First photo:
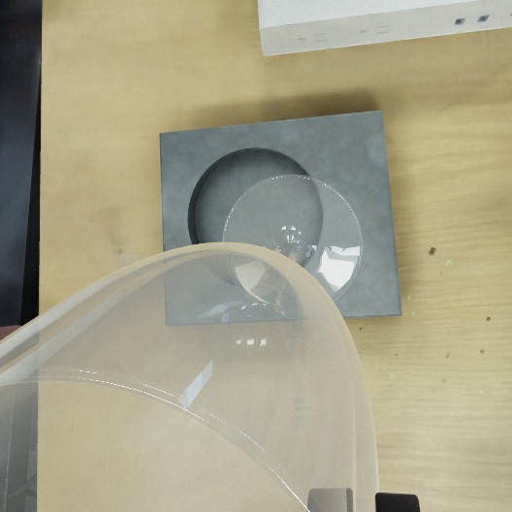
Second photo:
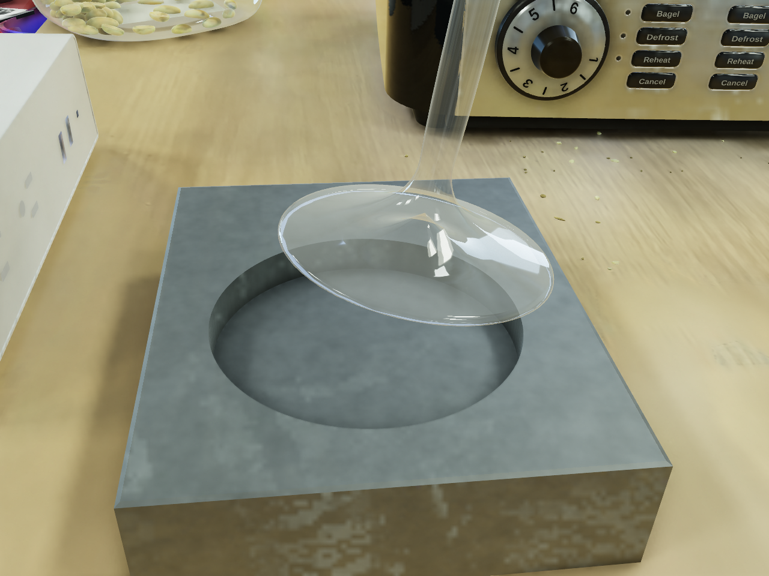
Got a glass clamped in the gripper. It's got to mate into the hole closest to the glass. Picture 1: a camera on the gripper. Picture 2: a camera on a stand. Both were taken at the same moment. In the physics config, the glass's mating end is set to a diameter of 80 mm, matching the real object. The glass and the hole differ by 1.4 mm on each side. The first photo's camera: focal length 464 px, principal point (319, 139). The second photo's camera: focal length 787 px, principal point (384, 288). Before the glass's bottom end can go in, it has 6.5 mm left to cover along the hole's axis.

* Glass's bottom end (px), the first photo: (292, 244)
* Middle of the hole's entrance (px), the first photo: (253, 217)
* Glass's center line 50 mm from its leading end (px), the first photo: (277, 272)
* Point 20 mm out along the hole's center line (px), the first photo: (243, 218)
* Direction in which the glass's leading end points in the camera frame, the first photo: [0.08, -0.04, 1.00]
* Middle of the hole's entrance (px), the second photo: (366, 318)
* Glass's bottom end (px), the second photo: (416, 249)
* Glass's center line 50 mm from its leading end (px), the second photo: (455, 79)
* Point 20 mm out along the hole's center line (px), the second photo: (368, 254)
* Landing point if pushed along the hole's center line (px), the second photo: (415, 268)
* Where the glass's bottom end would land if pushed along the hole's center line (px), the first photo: (294, 243)

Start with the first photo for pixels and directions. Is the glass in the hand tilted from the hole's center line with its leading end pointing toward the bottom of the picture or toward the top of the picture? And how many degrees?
Up, 9°

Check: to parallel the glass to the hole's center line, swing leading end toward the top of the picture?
No

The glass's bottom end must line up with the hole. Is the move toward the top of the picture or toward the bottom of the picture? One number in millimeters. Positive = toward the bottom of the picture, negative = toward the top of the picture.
-14.8

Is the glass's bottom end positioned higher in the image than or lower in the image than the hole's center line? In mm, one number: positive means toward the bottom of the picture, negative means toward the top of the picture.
14.8

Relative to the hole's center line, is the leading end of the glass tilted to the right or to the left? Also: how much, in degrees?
Left, 3°

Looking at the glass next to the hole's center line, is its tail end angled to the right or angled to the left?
Right

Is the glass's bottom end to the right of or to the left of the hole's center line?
Right

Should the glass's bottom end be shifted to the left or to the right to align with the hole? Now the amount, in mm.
Left, 24.6 mm
